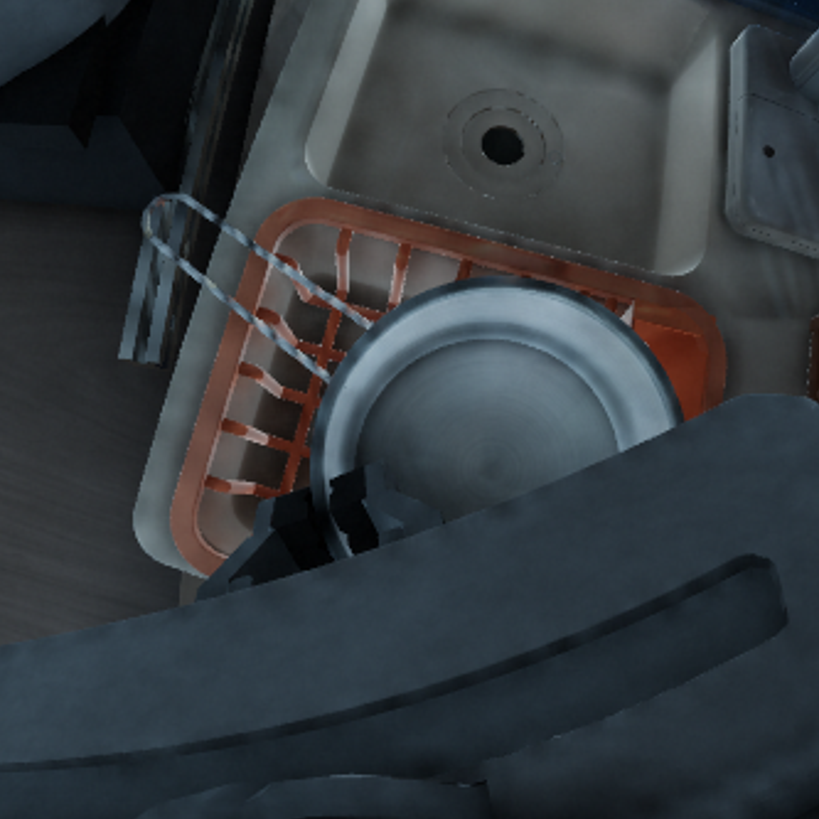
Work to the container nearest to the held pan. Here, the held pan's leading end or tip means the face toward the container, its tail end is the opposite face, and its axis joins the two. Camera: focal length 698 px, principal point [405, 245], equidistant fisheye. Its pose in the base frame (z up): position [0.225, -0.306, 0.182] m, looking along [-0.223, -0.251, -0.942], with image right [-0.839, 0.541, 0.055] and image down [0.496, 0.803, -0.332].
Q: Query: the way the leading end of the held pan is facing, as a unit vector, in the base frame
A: [0.01, 0.04, -1.00]
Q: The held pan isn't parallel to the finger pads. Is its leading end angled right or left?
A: Left
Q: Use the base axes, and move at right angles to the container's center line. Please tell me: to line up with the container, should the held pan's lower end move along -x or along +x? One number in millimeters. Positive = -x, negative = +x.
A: 1.8
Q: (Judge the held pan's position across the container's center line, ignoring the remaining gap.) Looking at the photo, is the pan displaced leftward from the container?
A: No
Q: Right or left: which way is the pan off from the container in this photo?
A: It's off to the right.
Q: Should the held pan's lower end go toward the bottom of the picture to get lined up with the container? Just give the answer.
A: No
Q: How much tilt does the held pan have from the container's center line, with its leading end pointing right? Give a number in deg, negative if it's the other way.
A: 1
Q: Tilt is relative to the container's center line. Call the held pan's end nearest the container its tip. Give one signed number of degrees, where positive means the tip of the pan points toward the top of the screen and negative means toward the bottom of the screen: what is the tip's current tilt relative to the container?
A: -3
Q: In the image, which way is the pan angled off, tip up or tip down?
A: Tip down
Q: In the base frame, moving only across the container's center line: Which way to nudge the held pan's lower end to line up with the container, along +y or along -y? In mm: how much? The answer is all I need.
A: -y, 11.6 mm
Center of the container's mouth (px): [470, 434]
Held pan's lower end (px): [491, 469]
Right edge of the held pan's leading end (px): [631, 462]
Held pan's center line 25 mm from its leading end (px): [506, 463]
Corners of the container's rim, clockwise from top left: [285, 206], [716, 316], [656, 650], [182, 546]
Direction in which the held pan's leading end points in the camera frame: [-0.04, 0.37, 0.93]
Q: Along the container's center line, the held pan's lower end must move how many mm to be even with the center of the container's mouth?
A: Can't tell exactly when looking along the axis: roughly 0 to 17 mm. A side view would settle it.
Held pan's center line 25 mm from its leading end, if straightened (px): [508, 467]
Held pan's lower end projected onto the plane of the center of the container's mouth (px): [487, 470]
